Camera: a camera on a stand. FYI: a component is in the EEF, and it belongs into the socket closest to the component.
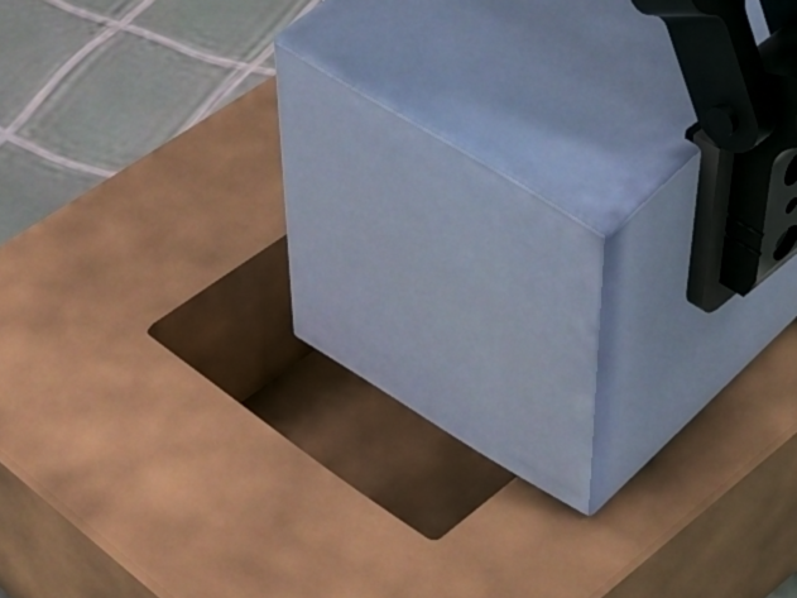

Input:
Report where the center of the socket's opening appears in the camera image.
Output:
(430,322)
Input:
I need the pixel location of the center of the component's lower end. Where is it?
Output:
(560,314)
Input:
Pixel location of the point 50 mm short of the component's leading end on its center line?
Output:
(567,106)
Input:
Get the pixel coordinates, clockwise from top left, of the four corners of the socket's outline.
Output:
(142,330), (431,136), (720,316), (428,547)
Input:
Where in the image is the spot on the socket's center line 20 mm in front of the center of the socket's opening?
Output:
(429,243)
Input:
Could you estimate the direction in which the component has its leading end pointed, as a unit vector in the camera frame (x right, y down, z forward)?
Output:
[0.06, 0.68, 0.73]
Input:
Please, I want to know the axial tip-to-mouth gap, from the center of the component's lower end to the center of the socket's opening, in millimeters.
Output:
1.1 mm
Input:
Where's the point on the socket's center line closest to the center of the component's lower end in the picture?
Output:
(430,318)
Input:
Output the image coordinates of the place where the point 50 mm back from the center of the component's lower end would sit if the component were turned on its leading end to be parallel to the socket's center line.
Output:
(571,103)
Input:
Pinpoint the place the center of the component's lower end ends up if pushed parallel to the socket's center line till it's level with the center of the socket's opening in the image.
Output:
(560,318)
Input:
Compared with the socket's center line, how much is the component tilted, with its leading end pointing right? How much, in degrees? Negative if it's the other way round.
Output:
+1
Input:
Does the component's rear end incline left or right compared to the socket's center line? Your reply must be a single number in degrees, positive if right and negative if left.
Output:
-1
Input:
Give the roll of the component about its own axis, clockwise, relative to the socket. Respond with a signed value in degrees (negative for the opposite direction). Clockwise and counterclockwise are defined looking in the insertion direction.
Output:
-3
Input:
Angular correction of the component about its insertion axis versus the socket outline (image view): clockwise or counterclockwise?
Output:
clockwise
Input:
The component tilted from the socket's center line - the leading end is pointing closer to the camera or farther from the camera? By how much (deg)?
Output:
Farther, 1 degree
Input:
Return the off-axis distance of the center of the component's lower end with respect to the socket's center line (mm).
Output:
24.1 mm
